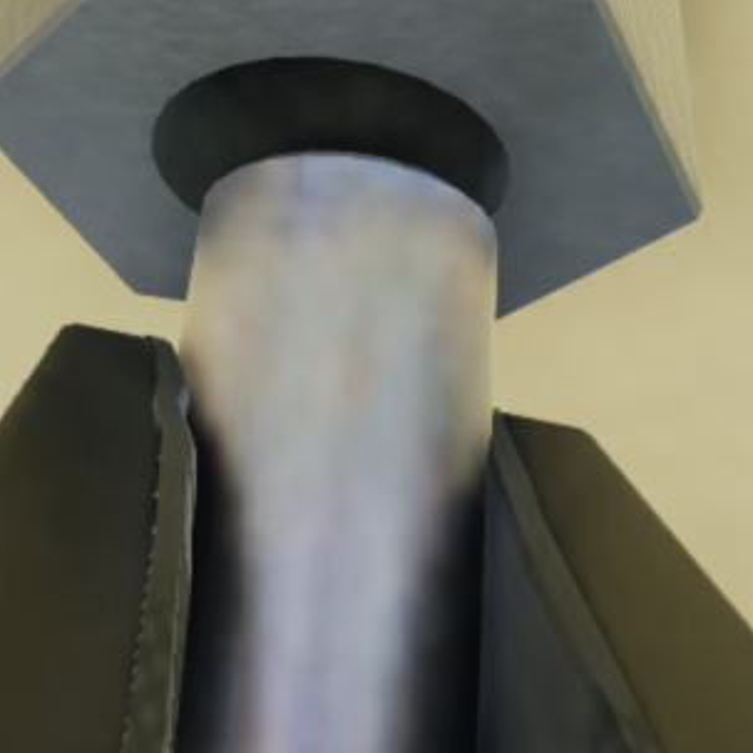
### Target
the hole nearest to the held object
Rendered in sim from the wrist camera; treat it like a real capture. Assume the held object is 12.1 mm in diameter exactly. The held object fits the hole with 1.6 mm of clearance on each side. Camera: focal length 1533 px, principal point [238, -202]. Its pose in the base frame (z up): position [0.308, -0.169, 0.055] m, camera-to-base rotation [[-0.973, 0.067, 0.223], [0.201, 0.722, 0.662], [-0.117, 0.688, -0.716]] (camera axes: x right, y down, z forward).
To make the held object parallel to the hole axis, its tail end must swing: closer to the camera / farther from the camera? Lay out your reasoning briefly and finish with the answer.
Leading end at [349, 216]
10 mm back along its center line: [324, 465]
If it were straight, that would be at [331, 457]
The difference has a component of 9.0 px farther from the camera
At about 11.54 px/mm, that's 9.0 / 11.54 = 0.8 mm
Its tail end leans asin(0.8 / 10) = 5° that way, so its leading end points closer to the camera
So: Closer

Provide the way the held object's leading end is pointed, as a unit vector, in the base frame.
[-0.04, -0.07, -1.00]

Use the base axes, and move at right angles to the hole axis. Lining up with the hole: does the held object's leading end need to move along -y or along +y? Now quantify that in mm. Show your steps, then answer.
Move right ≈ -1.0 mm, along [-0.98, 0.20, 0.00]
Move farther from the camera ≈ 0.0 mm, along [0.20, 0.98, 0.00]
y: -1.0 × 0.2 + 0.0 × 0.98 = -0.2 mm
So: -y, 0.2 mm

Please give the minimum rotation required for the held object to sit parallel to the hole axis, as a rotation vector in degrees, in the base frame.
[4, -2, 0]

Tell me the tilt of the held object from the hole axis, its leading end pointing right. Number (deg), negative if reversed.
1

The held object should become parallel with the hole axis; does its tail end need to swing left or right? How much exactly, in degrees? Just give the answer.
Right, 1 degree

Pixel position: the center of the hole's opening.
[328, 165]

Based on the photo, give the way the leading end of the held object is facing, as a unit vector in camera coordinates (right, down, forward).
[0.14, -0.74, 0.66]

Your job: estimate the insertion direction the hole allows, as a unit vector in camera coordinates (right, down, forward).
[0.12, -0.69, 0.72]

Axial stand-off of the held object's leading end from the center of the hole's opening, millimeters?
2.3 mm

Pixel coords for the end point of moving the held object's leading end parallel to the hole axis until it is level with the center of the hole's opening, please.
[352, 168]
